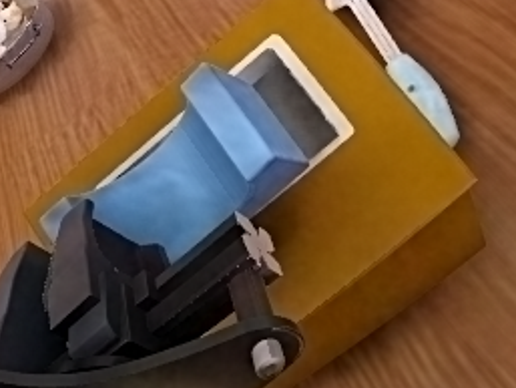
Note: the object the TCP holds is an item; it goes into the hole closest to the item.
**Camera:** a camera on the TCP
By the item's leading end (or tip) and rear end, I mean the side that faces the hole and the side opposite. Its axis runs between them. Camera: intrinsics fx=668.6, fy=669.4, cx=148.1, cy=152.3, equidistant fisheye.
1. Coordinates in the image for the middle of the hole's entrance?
[219, 161]

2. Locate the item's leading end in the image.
[198, 195]

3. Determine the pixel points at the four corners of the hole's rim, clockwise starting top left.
[104, 188], [269, 45], [343, 131], [167, 276]

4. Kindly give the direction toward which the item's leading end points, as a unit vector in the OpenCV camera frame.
[0.44, 0.07, 0.89]

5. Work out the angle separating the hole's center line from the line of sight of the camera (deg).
16

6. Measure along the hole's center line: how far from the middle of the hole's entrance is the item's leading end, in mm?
11.9 mm

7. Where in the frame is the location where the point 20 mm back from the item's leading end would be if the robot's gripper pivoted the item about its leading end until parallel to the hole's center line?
[176, 190]

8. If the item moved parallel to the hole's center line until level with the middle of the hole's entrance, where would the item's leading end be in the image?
[209, 197]

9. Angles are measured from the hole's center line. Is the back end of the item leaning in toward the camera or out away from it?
away

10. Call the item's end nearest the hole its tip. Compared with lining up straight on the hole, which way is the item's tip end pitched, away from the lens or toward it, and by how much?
Toward the lens, 5°

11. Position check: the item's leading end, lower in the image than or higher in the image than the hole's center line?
lower

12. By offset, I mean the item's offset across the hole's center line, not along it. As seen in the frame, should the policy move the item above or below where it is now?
Above

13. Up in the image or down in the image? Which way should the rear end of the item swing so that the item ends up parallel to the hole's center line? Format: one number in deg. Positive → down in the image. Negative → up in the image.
-5

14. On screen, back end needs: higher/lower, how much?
Higher, 5°

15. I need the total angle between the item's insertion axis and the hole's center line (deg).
6
